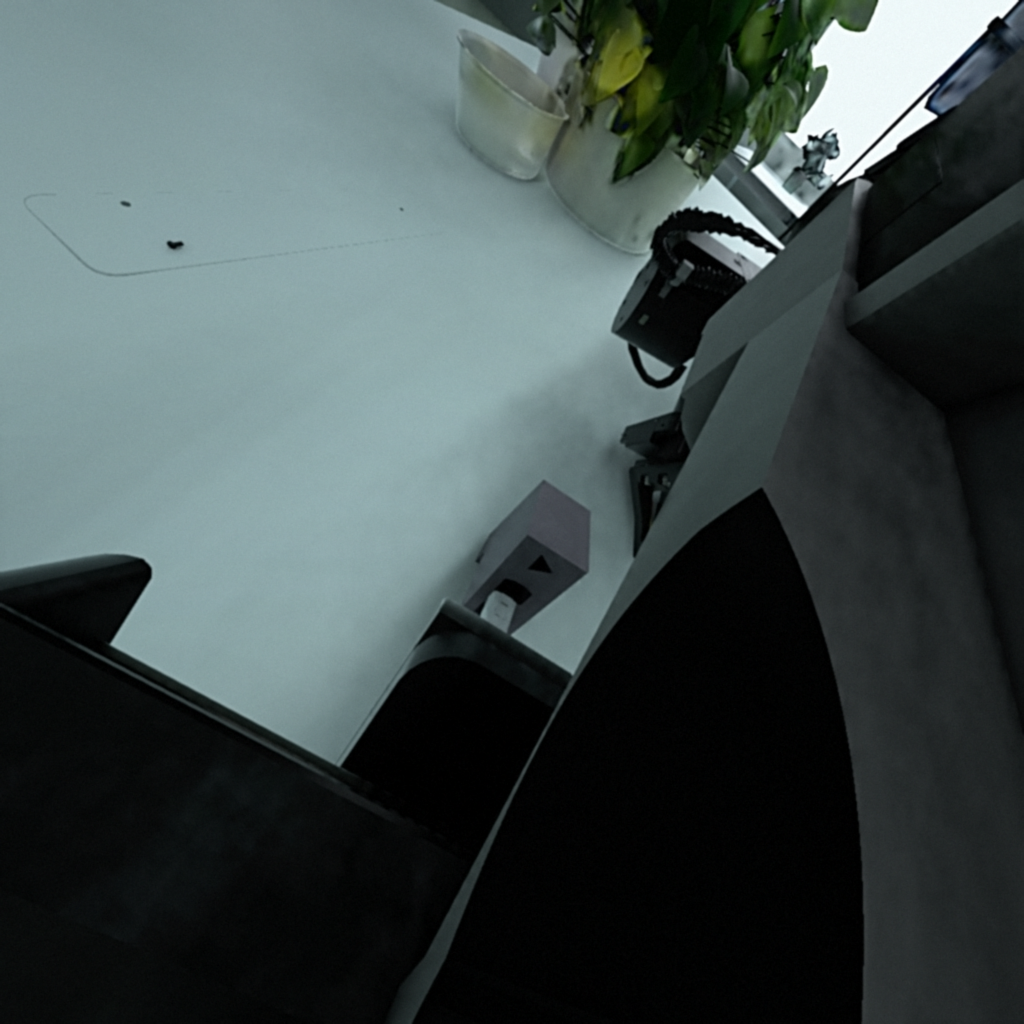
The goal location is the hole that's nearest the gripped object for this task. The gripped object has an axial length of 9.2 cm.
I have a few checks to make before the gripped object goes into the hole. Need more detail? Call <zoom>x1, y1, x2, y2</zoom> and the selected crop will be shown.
<zoom>460, 550, 560, 650</zoom>
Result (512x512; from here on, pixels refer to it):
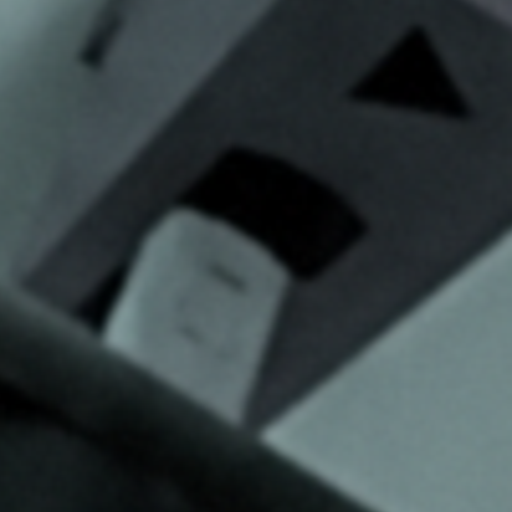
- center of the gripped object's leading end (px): (219,256)
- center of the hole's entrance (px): (275,213)
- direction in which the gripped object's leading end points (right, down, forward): [0.29, -0.58, 0.76]
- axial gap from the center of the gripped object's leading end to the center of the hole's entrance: 0.0036 m
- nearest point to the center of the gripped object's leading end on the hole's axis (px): (265,247)
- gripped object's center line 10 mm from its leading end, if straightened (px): (186,359)
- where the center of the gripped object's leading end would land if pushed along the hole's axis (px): (229,223)
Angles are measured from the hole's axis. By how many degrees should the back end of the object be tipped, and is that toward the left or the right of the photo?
3°, toward the right.
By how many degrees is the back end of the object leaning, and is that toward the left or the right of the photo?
3°, toward the left.
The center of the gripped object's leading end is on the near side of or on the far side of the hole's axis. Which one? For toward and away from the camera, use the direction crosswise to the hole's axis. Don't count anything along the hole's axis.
far side
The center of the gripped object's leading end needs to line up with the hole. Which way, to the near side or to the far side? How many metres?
0.0029 m to the near side
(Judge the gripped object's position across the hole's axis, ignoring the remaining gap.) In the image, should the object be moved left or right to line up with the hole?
Right
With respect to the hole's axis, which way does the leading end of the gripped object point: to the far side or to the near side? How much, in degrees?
4 degrees to the near side
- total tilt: 5 degrees
